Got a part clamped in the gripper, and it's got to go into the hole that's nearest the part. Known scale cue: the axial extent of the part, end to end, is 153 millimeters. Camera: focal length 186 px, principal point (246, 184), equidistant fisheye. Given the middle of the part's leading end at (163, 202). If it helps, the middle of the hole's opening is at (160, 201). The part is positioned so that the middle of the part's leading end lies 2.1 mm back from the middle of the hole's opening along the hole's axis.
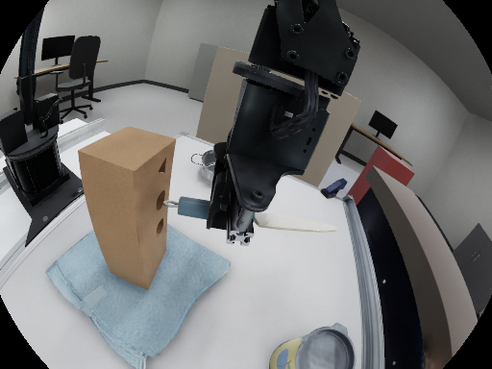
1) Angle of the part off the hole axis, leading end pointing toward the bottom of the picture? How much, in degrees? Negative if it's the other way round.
8
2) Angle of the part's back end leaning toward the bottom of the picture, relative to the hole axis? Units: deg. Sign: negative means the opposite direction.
-8
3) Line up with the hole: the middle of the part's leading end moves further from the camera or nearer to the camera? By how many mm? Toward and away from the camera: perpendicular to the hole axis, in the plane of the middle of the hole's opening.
Hard to tell from this view: somewhere between 6 mm nearer and 5 mm further. A closer look or another angle would help.
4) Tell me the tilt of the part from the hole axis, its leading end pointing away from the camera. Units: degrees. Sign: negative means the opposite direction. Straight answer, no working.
-5
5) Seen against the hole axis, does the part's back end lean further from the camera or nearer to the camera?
further
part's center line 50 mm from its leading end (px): (227, 213)
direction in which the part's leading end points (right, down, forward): [-0.96, -0.18, -0.21]
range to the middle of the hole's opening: 14.5 cm
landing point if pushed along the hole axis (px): (160, 201)
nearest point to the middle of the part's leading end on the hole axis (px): (163, 202)
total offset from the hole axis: 0 mm
